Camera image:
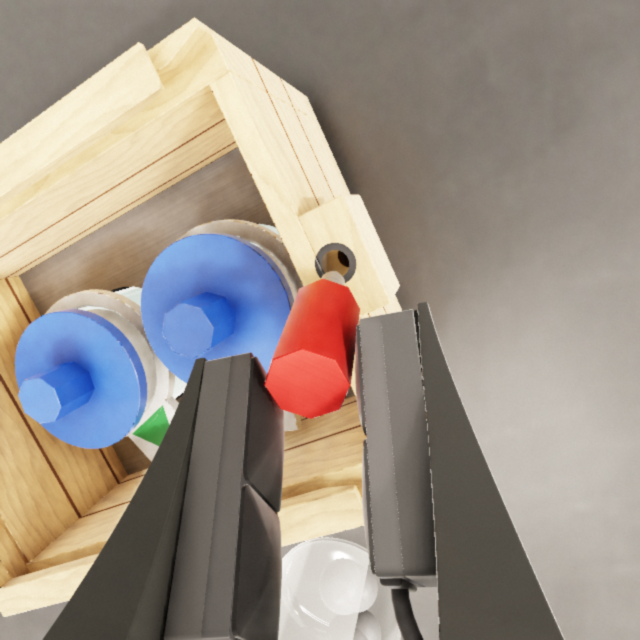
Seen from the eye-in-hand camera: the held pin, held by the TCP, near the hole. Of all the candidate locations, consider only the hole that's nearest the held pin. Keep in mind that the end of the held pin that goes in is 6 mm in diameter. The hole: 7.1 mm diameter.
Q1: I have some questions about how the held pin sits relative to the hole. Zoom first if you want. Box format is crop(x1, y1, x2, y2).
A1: crop(250, 220, 380, 350)
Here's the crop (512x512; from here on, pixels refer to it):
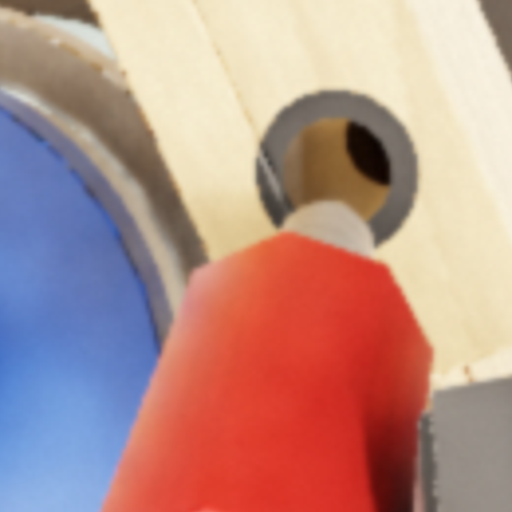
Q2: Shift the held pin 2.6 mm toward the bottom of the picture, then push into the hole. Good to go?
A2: No. That move goes the wrong way. Tilt the held pin's tail end 6 degrees left and 15 degrees toward the top of the picture, pivoting on its leading end. Shift the held pin 2.6 mm toward the top of the picture. Then slide it straight in.
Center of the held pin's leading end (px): [332, 220]
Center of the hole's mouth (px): [336, 173]
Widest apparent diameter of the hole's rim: 112 px
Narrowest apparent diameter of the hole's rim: 106 px
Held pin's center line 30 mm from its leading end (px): [271, 462]
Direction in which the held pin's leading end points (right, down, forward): [0.13, -0.49, 0.86]
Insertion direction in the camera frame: [0.24, -0.24, 0.94]
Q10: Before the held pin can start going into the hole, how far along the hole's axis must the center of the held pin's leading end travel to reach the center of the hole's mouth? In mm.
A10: Unclear from nearly end-on: roughly 0 to 9 mm. A look from the side would help.
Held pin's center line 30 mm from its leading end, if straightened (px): [201, 315]
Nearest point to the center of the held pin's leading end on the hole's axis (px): [327, 179]
